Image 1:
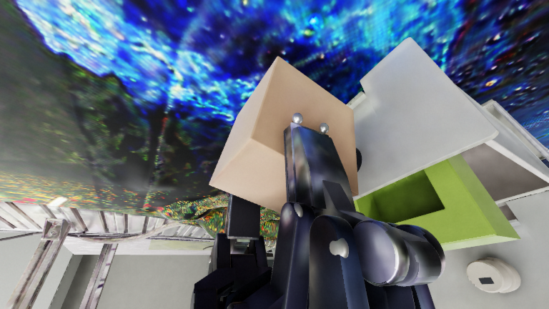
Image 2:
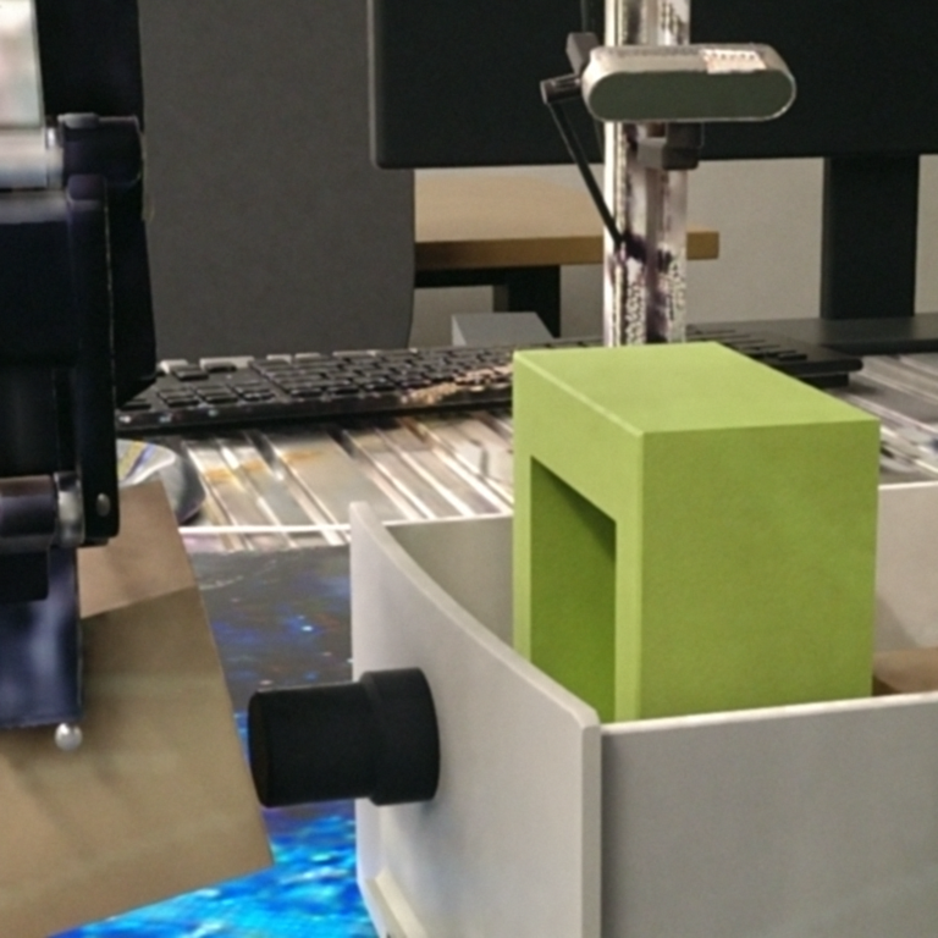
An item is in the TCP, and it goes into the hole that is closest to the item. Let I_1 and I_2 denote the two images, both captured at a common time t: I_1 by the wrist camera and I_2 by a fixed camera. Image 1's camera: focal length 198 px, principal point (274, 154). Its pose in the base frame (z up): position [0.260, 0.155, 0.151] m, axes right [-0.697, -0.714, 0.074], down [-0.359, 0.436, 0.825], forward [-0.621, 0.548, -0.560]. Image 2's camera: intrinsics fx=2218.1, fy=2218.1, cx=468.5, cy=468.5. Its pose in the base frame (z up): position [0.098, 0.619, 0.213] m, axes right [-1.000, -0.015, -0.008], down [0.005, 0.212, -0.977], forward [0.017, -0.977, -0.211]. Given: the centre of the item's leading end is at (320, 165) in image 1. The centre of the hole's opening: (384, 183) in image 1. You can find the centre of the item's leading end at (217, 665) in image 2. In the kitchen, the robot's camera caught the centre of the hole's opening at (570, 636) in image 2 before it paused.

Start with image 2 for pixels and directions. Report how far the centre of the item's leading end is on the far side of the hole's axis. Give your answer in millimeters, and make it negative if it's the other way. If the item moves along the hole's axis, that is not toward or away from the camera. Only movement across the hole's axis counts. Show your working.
Image 2: leading end at (217, 665), hole at (570, 636)
Image 1: leading end at (320, 165), hole at (384, 183)
Let g be the gap along the axis, d the offset away from image 2's camera, and s the offset downward in image 2
s ≈ 0.3 mm
In image 2 it looks 68.4 mm out along the axis: 0.96 g + 0.27 d = 68.4
In image 1 it looks 0.1 mm across the axis (down is positive): -0.84 d - 0.54 s = 0.1
Solving: g = 71.3 mm, d = -0.3 mm
Answer: -0.3
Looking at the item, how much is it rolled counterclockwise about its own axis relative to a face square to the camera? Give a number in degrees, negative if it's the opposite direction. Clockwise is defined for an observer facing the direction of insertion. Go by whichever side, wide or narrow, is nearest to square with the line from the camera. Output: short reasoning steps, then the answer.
Across its leading end, its midline runs from (178, 527) to (253, 796)
Square to the camera, that would run from (174, 517) to (259, 814)
So it's rolled about 25° clockwise
Answer: -25
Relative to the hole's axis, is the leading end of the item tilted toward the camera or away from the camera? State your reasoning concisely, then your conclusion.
If it were straight, the item would be seen about 84° from end-on
It's seen about 89° from end-on
Its tail end leans 89 - 84 = 5° away from the camera, so its leading end points toward the camera
Answer: Toward
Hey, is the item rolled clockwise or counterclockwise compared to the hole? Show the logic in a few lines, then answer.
Across its leading end, its midline runs from (178, 527) to (253, 796)
Matched to the hole, that would run from (176, 521) to (255, 803)
So it's rolled about 6° clockwise
Answer: Clockwise
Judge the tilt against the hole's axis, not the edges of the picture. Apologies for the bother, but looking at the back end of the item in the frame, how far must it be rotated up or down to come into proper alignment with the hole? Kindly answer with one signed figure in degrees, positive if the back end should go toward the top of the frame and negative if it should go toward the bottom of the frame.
+12°
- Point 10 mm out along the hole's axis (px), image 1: (376, 181)
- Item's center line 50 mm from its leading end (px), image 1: (254, 130)
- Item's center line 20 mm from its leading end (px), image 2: (116, 695)
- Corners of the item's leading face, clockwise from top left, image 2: (161, 477), (198, 583), (277, 867), (232, 733)
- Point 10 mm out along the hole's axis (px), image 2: (521, 639)
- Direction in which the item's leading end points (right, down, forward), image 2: [0.95, -0.27, 0.15]
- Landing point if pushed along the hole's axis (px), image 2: (570, 637)
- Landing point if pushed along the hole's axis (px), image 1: (383, 183)
